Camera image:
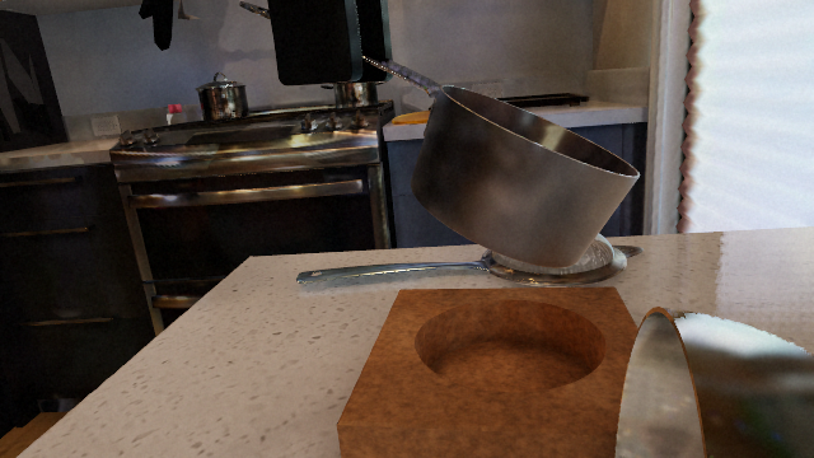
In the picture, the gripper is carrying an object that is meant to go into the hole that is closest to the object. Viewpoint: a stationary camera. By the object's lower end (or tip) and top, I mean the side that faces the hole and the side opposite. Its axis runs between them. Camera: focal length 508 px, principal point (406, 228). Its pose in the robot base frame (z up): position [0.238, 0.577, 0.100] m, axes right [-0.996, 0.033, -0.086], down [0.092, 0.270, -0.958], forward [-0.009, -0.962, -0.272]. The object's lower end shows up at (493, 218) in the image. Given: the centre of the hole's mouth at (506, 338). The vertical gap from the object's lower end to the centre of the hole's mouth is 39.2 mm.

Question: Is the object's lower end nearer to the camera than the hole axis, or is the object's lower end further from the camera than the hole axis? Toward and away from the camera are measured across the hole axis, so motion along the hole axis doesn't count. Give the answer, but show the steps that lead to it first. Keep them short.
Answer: Lower end at (493, 218), hole at (506, 338)
Gap along the axis ≈ 39.2 mm
Pushed straight in, it lands at (498, 342)
Its miss has a component of 4.9 px nearer to the camera
Scale that way ≈ 1.61 px/mm
Offset = 4.9 / 1.61 = 3.0 mm
Answer: nearer
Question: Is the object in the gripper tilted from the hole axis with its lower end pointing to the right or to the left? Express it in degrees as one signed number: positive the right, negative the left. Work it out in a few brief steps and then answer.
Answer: Lower end at (493, 218)
20 mm back along its center line: (525, 153)
If it were straight, that would be at (490, 146)
The difference has a component of 34.7 px to the right
At about 3.8 px/mm, that's 34.7 / 3.8 = 9.1 mm
Its top leans asin(9.1 / 20) = 27° that way, so its lower end points to the left
Answer: -27
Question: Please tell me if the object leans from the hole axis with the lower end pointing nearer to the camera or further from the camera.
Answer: further
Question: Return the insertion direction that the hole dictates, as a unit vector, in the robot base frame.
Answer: [0.00, 0.00, -1.00]
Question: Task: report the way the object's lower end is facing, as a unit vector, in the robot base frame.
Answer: [0.44, -0.15, -0.89]
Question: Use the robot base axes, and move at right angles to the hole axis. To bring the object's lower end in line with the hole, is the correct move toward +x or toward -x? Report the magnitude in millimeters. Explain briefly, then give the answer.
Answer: Move to the right ≈ 2.5 mm, along [-0.98, 0.19, 0.00]
Move further from the camera ≈ 3.0 mm, along [-0.19, -0.98, 0.00]
x: 2.5 × -0.98 + 3.0 × -0.19 = -3.0 mm
Answer: -x, 3.0 mm
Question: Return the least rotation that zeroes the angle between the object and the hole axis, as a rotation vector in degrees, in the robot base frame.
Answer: [9, 26, 0]
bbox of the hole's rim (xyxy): [414, 299, 605, 392]
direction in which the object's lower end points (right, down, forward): [-0.36, 0.85, 0.38]
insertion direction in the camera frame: [0.09, 0.96, 0.27]
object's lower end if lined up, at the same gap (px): (502, 214)
